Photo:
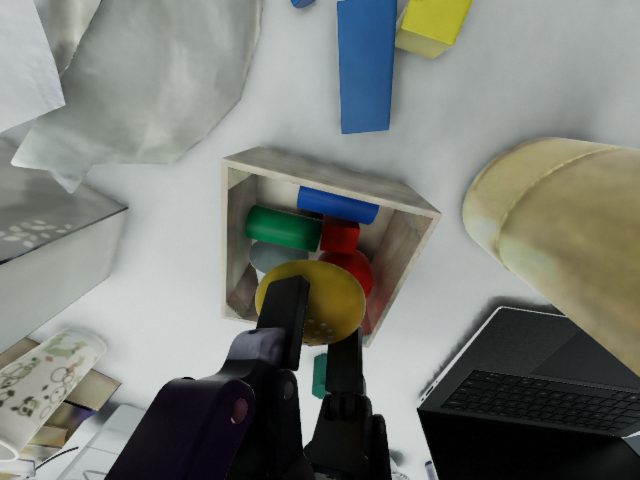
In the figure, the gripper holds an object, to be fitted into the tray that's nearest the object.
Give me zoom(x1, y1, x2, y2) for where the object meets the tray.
zoom(150, 40, 530, 420)
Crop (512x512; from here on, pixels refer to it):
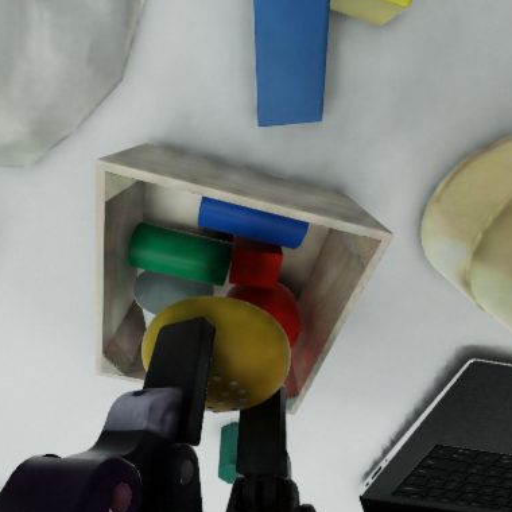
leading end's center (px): (217, 345)
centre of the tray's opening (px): (219, 317)
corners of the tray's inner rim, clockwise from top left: (105, 170), (384, 240), (290, 409), (101, 372)
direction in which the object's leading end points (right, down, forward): [0.07, -0.61, 0.79]
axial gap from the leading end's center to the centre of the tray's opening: 20 mm
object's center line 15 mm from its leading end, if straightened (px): (214, 371)
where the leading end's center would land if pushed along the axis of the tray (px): (220, 318)
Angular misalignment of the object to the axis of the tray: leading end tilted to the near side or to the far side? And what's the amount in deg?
7.9° to the near side
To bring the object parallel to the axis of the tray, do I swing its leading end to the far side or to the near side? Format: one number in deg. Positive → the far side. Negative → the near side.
7.9
